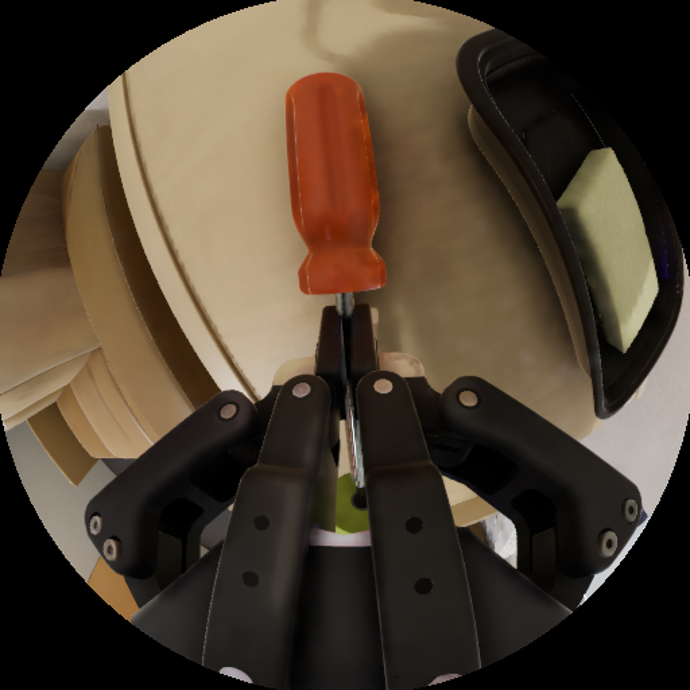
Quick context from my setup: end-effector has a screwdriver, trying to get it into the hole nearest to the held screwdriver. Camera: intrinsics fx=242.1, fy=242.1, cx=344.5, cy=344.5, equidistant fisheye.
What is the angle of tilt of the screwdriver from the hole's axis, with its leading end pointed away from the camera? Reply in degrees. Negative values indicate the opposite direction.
-8.2

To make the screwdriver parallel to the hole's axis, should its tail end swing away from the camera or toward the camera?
toward

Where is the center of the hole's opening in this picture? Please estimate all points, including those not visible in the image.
(363, 499)

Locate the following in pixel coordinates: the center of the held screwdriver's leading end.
(362, 495)

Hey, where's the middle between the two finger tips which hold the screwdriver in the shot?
(348, 324)

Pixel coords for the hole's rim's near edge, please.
(363, 508)

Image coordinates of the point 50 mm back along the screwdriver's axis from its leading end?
(355, 421)

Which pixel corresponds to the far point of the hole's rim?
(362, 491)

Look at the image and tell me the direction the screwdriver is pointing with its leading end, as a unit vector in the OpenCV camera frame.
[0.10, 0.95, 0.29]

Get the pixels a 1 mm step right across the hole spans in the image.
1.9

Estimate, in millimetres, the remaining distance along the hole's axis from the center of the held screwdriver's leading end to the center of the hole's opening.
1.7 mm

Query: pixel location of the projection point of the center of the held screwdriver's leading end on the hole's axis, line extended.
(363, 498)

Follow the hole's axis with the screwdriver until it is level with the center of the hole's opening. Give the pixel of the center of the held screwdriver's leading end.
(362, 496)
